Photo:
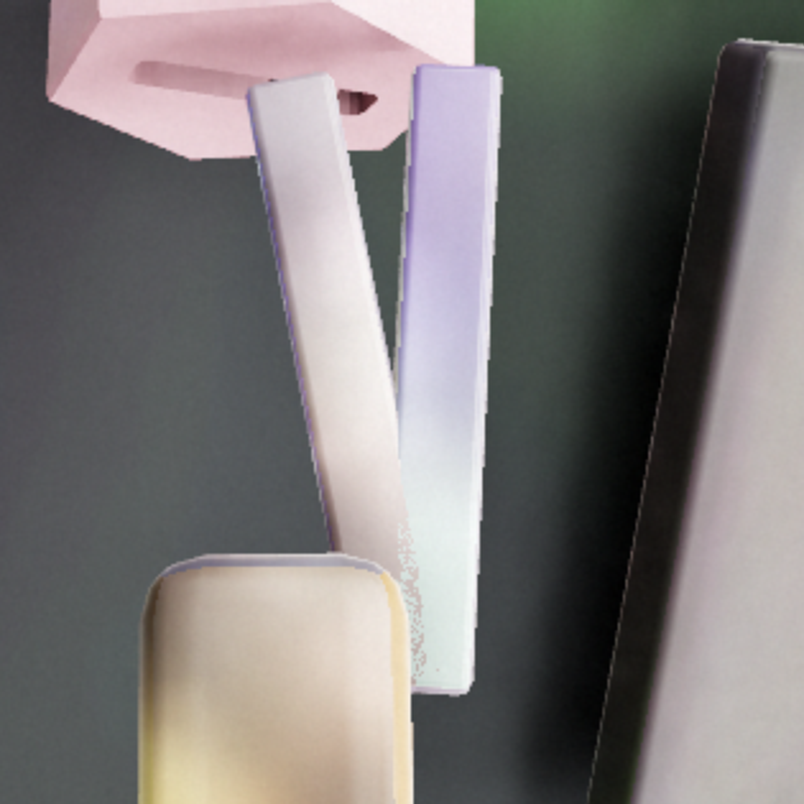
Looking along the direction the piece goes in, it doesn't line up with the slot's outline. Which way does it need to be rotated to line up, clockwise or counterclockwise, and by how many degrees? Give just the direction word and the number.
clockwise 21
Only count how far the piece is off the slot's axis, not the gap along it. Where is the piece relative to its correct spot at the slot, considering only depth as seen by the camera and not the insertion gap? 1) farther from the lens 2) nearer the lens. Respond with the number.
2
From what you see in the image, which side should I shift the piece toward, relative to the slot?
The left
